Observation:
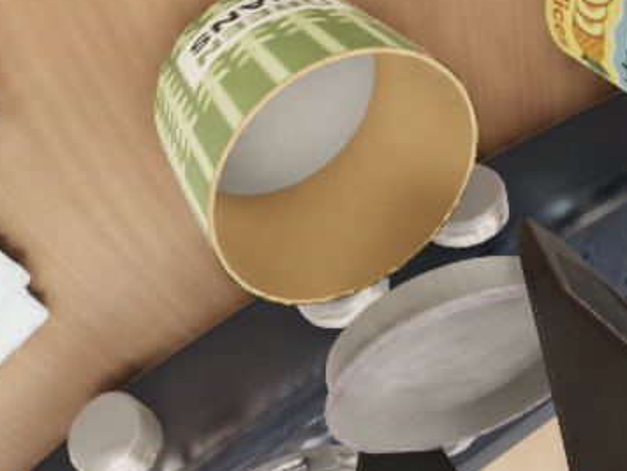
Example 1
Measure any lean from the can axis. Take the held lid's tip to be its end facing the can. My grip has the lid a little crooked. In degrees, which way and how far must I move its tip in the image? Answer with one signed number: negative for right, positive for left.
14°
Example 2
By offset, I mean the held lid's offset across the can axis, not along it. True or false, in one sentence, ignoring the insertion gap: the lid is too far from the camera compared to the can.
True, it is too far from the camera.
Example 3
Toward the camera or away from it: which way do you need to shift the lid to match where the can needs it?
Toward
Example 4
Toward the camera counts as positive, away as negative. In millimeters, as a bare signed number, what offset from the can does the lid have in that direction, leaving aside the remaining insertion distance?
-31
